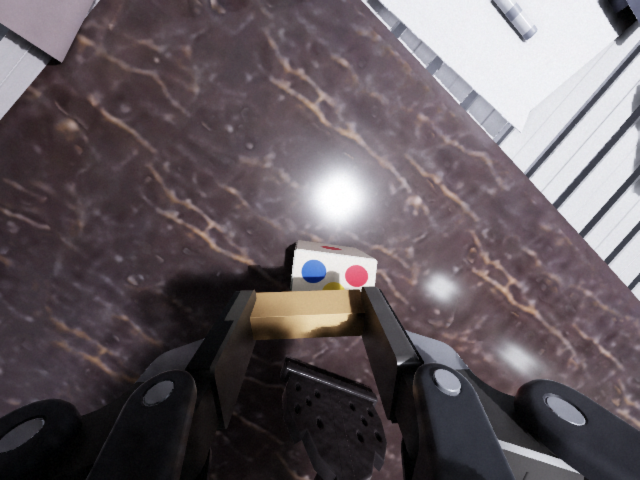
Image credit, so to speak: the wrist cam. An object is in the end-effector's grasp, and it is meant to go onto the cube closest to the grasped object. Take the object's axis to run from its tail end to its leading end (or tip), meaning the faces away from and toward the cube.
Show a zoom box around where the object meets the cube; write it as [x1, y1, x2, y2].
[160, 150, 400, 390]
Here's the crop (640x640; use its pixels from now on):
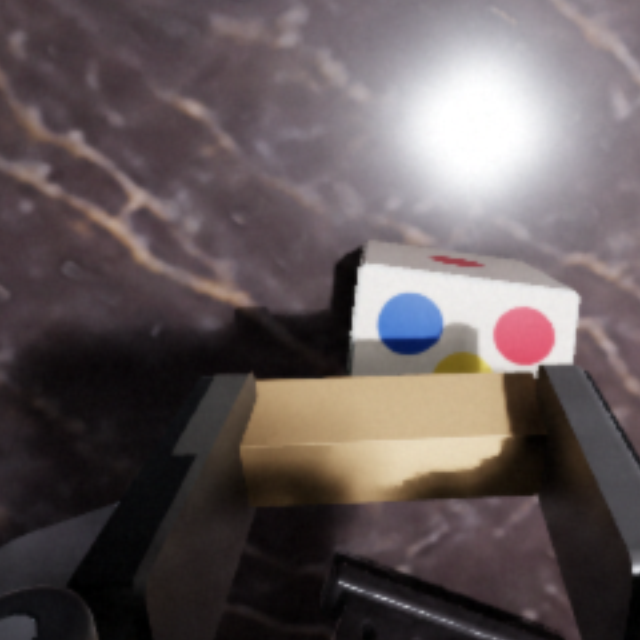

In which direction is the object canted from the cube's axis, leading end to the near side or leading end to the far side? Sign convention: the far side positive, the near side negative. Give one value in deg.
-17.9

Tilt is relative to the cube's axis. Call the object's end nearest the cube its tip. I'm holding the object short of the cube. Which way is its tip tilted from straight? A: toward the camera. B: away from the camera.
A

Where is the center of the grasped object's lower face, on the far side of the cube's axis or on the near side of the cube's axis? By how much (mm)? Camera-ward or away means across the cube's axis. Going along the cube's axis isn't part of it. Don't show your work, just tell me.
14.2 mm to the near side

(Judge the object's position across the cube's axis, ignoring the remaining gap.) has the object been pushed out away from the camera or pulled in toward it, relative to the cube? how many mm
pulled in toward the camera, 14.2 mm

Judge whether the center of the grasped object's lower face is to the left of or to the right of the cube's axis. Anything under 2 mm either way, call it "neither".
left

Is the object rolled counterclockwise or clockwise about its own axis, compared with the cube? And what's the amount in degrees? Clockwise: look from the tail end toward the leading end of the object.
4.7° counterclockwise

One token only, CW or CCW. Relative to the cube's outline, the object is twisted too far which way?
CCW

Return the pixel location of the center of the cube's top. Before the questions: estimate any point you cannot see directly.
(458, 384)

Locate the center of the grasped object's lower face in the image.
(394, 404)

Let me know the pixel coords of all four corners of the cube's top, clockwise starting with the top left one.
(349, 266), (582, 280), (559, 495), (335, 489)

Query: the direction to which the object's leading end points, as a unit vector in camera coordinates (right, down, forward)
[-0.08, -0.41, 0.91]

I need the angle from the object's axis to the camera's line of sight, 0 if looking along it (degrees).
40.9

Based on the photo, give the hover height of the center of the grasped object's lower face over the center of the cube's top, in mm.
36.6

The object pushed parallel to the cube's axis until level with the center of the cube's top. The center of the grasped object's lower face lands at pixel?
(390, 343)
